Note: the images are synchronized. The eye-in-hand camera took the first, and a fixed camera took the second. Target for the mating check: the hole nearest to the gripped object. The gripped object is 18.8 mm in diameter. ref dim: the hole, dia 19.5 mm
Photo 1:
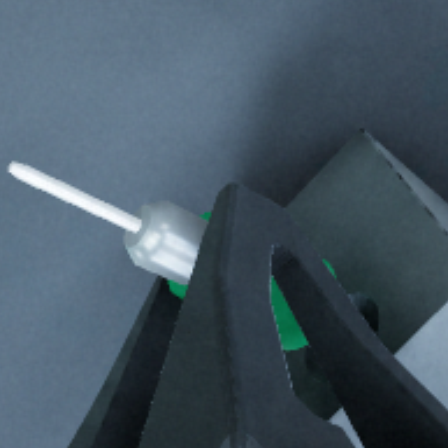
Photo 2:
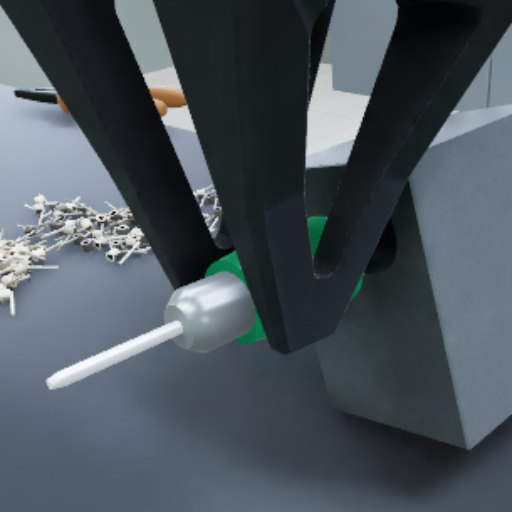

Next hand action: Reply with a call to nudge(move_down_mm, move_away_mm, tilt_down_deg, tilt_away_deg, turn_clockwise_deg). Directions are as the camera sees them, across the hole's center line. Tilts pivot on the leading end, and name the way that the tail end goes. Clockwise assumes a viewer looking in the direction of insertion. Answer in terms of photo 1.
nudge(1.4, -2.3, -7, 2, 0)
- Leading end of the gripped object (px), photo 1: (307, 305)
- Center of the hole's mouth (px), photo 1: (340, 337)
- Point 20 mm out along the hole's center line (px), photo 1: (269, 289)
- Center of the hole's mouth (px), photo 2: (362, 231)
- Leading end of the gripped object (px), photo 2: (332, 258)
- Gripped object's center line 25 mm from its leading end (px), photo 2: (241, 299)
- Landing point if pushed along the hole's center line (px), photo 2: (363, 243)
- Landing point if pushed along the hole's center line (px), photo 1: (338, 327)
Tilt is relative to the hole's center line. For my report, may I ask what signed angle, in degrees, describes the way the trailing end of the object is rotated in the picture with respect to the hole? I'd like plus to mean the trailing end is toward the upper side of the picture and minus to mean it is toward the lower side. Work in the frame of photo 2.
+2°
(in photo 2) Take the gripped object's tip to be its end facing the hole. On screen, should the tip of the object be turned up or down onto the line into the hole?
up
